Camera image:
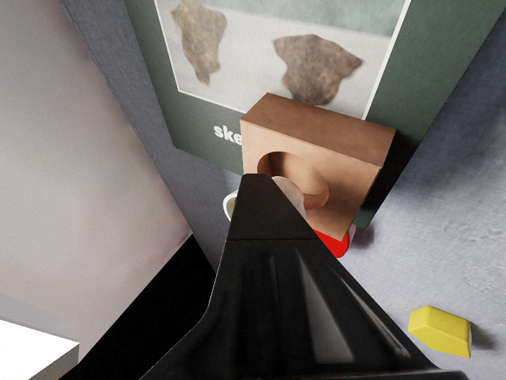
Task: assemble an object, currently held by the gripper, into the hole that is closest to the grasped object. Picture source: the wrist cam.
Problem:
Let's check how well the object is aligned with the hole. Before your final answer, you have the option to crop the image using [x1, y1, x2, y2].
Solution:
[220, 100, 360, 240]
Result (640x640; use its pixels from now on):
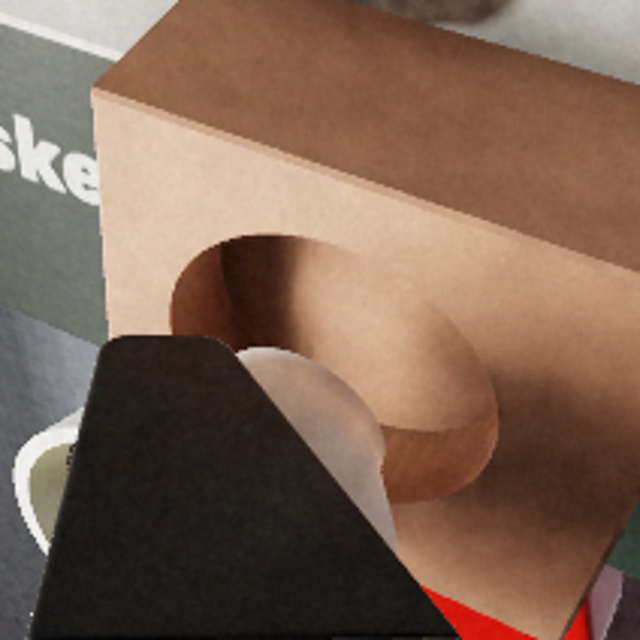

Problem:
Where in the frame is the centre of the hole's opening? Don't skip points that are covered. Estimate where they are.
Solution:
(323,379)

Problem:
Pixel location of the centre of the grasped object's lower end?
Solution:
(299,418)

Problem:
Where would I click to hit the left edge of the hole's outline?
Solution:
(174,285)

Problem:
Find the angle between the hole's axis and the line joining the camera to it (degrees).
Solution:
52

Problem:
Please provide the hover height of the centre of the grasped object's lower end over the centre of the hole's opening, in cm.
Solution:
0.48

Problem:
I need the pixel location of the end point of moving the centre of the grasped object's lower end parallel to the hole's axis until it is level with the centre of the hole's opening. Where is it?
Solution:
(318,389)

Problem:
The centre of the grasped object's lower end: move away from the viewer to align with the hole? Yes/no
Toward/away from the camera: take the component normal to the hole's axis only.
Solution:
No

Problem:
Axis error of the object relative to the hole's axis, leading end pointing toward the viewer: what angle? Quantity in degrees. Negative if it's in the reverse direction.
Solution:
1

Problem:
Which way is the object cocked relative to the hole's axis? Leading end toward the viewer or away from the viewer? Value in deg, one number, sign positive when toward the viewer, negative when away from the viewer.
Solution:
1

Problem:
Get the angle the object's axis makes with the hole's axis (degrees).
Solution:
2
